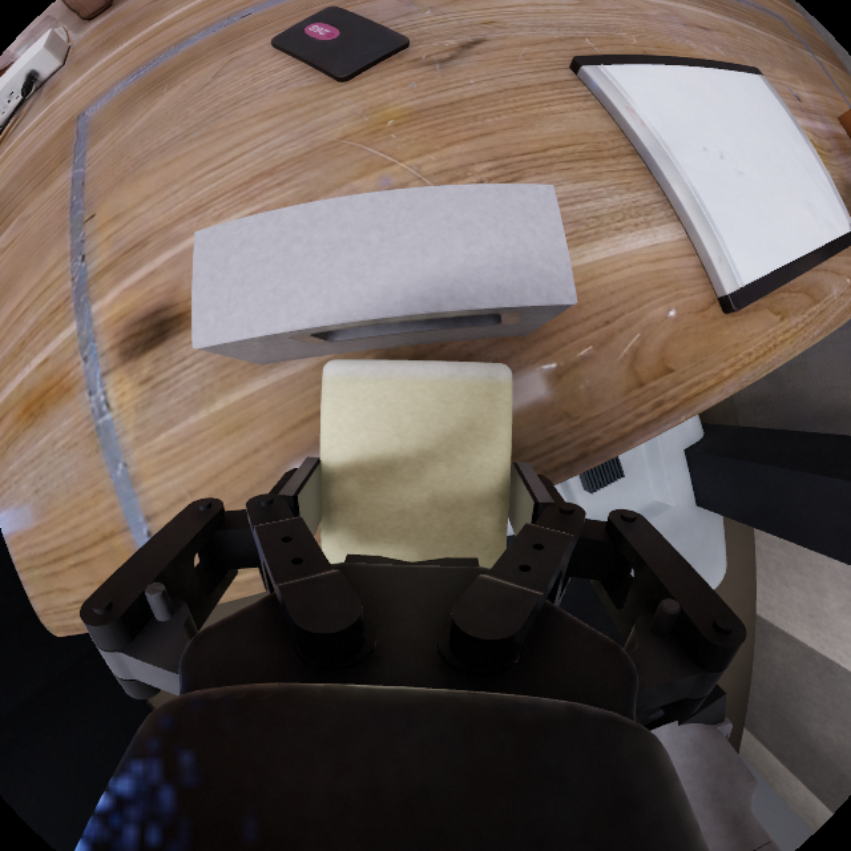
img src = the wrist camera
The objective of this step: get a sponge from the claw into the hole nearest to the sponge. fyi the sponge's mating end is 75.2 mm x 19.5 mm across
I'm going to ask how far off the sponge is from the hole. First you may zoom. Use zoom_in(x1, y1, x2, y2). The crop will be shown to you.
zoom_in(240, 180, 630, 570)
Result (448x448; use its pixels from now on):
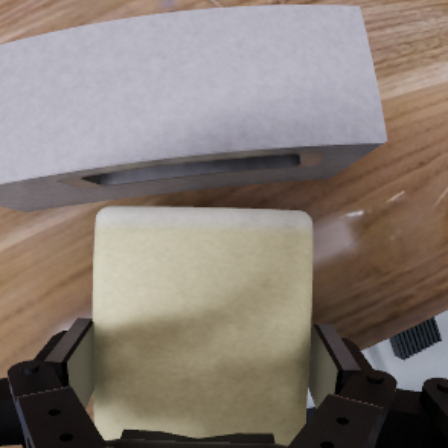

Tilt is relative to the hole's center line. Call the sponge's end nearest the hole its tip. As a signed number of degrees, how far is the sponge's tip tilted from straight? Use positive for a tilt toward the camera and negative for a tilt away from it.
-4.2°

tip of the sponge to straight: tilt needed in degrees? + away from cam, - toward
-4.2°

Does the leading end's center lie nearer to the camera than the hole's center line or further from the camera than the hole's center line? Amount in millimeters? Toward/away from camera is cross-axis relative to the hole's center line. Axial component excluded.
Unclear from this view: somewhere between 7.0 mm nearer and 4.0 mm further. I'd look again from closer, or from another side.

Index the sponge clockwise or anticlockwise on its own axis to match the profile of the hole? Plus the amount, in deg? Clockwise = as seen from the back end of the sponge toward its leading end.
anticlockwise, 0.2°
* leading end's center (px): [208, 209]
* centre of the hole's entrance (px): [195, 169]
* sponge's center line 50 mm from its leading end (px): [205, 356]
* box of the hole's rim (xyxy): [80, 154, 301, 184]
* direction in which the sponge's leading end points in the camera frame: [0.02, -1.00, 0.02]

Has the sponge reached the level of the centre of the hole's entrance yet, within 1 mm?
no
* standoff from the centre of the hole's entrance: 14.7 mm
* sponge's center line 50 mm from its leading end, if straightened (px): [223, 353]
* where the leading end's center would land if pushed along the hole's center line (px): [204, 167]
